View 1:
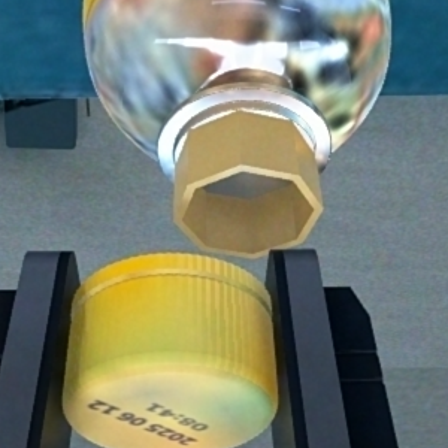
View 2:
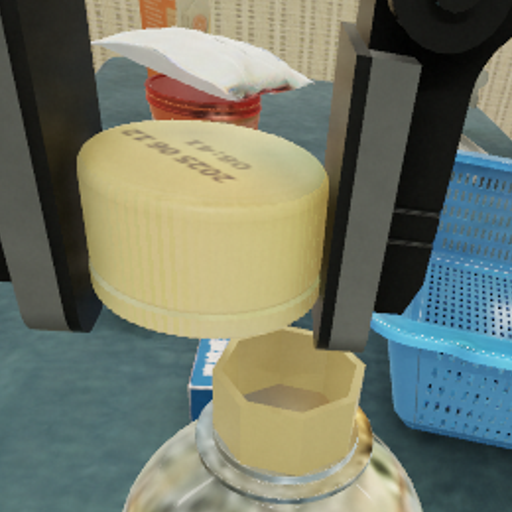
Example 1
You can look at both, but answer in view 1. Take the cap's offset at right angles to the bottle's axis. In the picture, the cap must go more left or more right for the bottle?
More right
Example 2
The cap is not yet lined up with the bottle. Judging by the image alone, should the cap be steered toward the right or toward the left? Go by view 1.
Toward the right
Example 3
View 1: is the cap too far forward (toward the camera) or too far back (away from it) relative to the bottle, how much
too far back, 1.9 mm
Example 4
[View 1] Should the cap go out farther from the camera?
No
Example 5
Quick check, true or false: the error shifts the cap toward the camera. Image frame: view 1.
False
